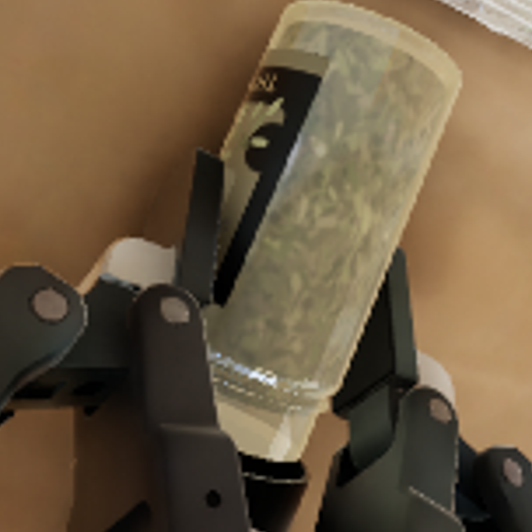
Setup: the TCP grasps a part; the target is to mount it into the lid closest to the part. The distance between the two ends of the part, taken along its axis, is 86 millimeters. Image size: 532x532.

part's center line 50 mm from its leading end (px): [310, 195]
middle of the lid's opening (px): [207, 433]
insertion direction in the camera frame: [-0.37, 0.92, -0.14]
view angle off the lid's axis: 78°

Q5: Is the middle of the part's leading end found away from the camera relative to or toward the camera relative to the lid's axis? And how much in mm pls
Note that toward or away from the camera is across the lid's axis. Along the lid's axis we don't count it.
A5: Can't tell exactly from this view: somewhere between 3.0 mm toward and 11.0 mm away. I'd look again from closer, or from another side.
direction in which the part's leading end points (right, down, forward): [-0.38, 0.92, -0.12]
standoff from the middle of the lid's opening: 2.5 mm
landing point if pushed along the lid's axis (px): [211, 430]
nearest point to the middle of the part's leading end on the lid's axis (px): [212, 421]

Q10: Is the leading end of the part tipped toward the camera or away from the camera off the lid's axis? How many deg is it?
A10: away, 1°
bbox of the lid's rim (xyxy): [106, 392, 304, 480]
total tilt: 2°
